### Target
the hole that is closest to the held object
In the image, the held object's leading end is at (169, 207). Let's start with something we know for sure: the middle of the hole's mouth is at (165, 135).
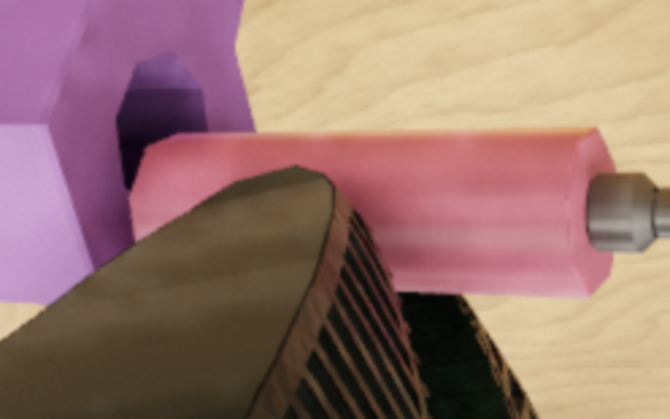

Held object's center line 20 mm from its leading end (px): (377, 209)
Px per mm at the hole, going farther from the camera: 6.3
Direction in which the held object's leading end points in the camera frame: [-0.88, 0.00, 0.48]
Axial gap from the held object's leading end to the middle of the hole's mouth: 2 mm
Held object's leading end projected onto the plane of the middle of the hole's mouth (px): (152, 207)
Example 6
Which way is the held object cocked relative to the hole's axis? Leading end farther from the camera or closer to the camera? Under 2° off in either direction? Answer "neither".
neither
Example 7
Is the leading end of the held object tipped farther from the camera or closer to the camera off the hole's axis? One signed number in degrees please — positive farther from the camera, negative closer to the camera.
0
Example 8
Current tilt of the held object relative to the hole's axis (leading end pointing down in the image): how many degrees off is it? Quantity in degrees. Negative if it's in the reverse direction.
+1
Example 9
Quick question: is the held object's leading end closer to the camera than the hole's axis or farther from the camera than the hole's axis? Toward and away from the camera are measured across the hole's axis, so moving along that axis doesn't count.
Closer
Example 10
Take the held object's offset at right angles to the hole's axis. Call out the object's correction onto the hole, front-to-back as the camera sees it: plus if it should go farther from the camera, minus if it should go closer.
+2 mm
